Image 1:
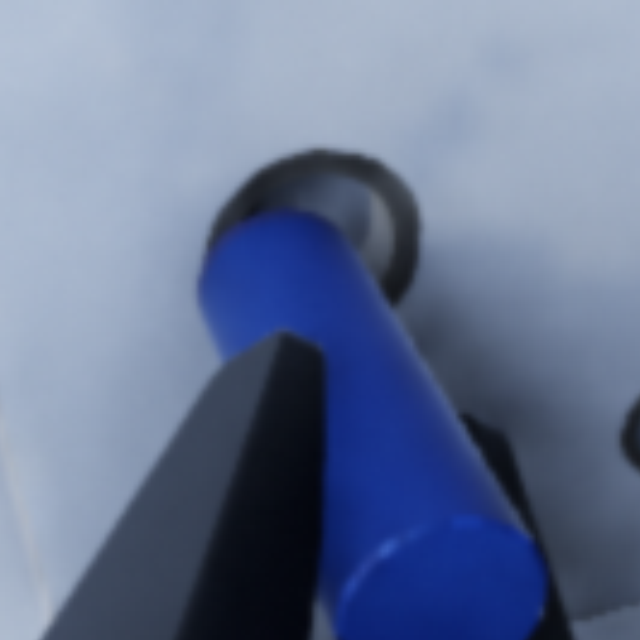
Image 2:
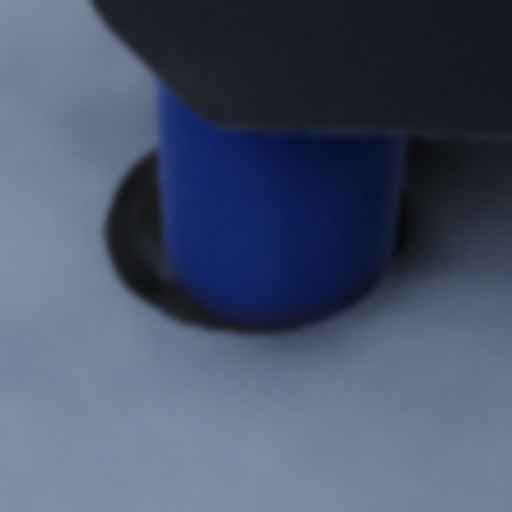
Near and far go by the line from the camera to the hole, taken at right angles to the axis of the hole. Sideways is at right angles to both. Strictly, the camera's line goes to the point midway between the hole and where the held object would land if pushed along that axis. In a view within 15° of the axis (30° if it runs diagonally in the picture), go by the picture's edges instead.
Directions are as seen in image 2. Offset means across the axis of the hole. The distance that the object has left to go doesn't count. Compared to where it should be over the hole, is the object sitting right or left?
right
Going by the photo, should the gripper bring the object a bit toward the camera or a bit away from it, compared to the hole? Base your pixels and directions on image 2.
A bit away from the camera, 4 mm.
